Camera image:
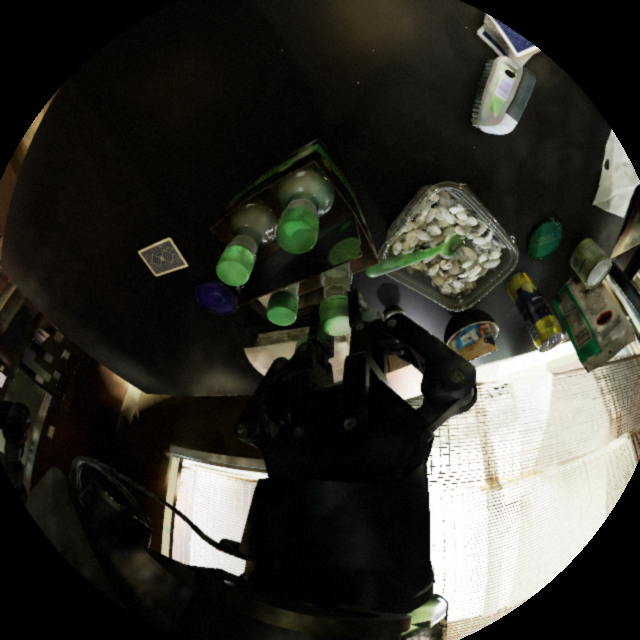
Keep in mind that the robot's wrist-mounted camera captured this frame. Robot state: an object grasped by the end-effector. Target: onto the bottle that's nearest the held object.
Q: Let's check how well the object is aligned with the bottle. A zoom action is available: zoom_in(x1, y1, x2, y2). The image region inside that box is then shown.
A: zoom_in(270, 250, 370, 350)
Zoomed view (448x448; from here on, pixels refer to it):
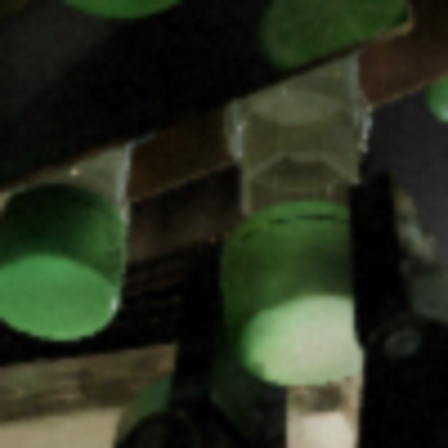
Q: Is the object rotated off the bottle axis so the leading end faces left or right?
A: Left
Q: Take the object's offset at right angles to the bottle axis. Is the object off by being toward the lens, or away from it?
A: Away from the lens, 2.5 mm.
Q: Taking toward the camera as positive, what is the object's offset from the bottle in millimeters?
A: -2.5 mm
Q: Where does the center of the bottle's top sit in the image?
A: (299, 195)
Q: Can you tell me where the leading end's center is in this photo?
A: (299, 252)
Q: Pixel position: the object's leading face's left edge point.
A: (221, 260)
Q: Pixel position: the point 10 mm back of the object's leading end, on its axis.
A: (306, 301)
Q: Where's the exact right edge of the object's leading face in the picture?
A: (376, 245)
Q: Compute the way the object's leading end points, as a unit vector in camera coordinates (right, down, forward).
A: [-0.07, -0.80, 0.60]
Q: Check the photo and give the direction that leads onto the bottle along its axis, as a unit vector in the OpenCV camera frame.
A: [0.03, -0.78, 0.63]
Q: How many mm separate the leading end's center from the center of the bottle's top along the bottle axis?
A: 10.4 mm
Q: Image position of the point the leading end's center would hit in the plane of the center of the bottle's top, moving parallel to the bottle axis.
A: (298, 206)
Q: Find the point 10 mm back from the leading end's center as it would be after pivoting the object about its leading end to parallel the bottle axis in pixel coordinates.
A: (300, 300)
